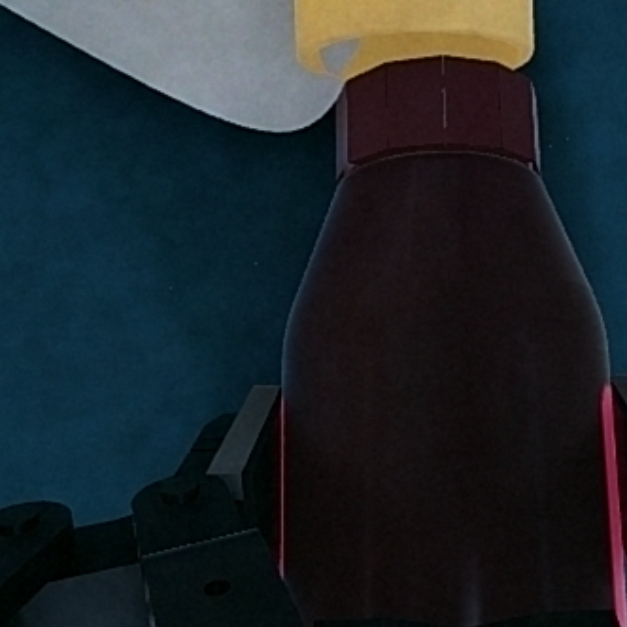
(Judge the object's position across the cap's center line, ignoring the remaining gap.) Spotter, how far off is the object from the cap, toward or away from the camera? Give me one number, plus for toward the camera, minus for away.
-2 mm
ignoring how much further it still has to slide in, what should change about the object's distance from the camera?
make it closer
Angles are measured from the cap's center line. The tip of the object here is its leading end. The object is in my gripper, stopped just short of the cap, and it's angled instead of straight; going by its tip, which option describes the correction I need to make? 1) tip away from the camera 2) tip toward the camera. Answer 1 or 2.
2
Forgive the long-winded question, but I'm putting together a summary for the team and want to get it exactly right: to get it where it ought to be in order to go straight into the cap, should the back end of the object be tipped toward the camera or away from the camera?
Away
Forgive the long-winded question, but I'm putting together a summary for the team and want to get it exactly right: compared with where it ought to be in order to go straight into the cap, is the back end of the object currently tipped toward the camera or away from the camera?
Toward
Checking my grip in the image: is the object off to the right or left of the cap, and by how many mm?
Right, 4 mm
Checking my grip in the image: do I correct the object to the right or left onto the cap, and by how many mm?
Left, 4 mm
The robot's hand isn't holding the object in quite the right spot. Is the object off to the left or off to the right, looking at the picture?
It's off to the right.
